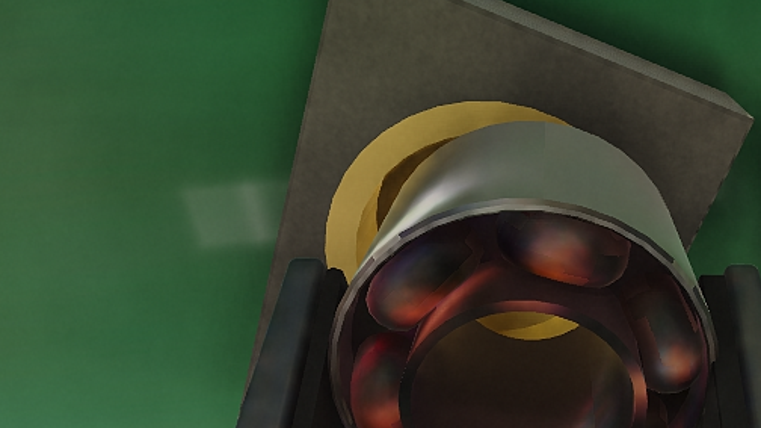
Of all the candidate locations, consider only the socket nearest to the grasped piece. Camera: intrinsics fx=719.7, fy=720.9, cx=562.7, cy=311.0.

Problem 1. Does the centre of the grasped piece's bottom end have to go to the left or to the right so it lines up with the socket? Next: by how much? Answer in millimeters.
Left, 6.8 mm

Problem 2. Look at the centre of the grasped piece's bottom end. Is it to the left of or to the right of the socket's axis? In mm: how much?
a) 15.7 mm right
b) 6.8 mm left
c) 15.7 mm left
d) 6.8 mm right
d

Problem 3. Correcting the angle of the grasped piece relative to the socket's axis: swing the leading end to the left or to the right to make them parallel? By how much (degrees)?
0°

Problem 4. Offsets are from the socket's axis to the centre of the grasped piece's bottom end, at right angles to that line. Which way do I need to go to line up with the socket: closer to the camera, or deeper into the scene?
Deeper into the scene.

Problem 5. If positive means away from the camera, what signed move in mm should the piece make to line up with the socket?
+7.3 mm

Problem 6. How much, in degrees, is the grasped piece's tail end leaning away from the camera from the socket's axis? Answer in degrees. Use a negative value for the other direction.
+1
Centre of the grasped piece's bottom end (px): (530, 266)
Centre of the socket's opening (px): (489, 265)
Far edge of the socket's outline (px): (479, 375)
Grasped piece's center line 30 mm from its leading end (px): (525, 374)
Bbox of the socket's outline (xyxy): [356, 134, 619, 375]
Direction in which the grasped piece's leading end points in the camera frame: [-0.02, -0.48, 0.88]

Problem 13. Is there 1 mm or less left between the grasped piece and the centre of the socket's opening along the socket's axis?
No
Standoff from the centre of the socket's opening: 14.4 mm
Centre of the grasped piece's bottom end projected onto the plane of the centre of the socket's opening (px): (532, 231)
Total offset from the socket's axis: 10.0 mm
